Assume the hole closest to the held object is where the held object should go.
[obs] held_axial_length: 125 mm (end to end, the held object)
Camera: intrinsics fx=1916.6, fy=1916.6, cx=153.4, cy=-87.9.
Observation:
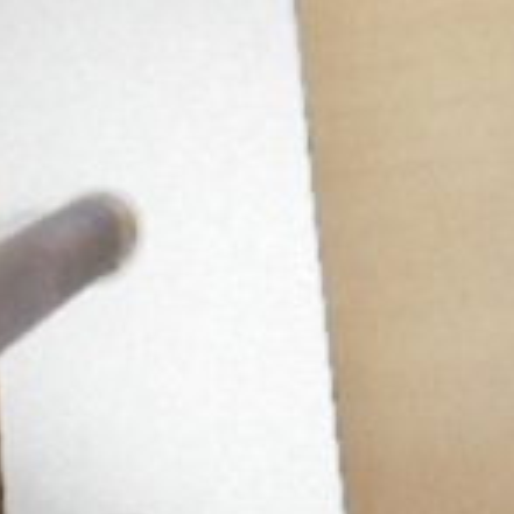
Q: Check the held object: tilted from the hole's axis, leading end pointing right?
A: yes
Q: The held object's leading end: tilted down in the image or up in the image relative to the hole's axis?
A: up
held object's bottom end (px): (98, 231)
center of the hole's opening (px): (96, 237)
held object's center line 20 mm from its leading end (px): (54, 261)
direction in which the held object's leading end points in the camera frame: [0.16, 0.04, 0.99]
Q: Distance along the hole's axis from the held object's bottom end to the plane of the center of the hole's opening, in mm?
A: Can't tell exactly when looking along the axis: about 11 to 32 mm. A look from the side would help.
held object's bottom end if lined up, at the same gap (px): (97, 233)
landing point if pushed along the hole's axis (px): (97, 235)
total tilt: 14°
